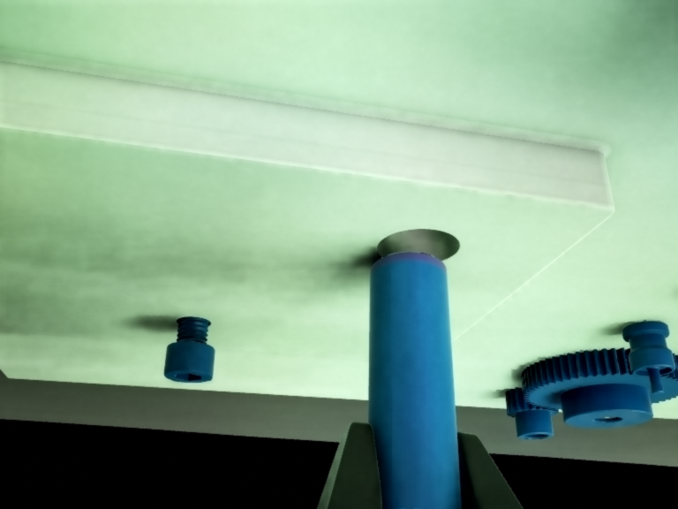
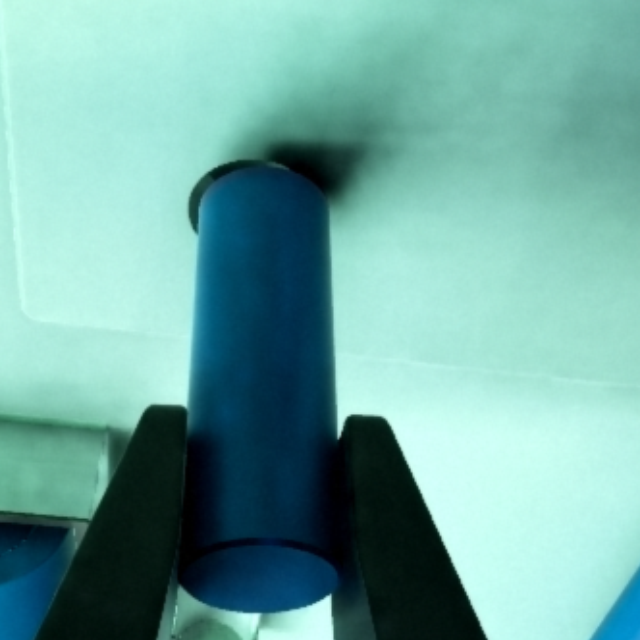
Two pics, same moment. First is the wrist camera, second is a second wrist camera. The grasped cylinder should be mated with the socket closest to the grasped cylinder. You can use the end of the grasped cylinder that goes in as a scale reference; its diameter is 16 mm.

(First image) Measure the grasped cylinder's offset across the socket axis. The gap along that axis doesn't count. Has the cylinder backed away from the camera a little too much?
Yes
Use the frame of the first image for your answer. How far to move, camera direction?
3.0 mm toward the camera.
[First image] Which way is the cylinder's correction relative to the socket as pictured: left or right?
Right
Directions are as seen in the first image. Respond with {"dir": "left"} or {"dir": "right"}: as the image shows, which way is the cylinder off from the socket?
{"dir": "left"}
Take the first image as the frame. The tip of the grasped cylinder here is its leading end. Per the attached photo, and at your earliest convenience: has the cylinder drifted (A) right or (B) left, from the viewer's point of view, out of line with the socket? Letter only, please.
B
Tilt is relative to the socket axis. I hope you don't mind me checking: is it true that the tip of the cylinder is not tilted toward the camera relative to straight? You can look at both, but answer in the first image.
Yes
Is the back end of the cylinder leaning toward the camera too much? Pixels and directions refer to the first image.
Yes
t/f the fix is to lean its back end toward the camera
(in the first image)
false
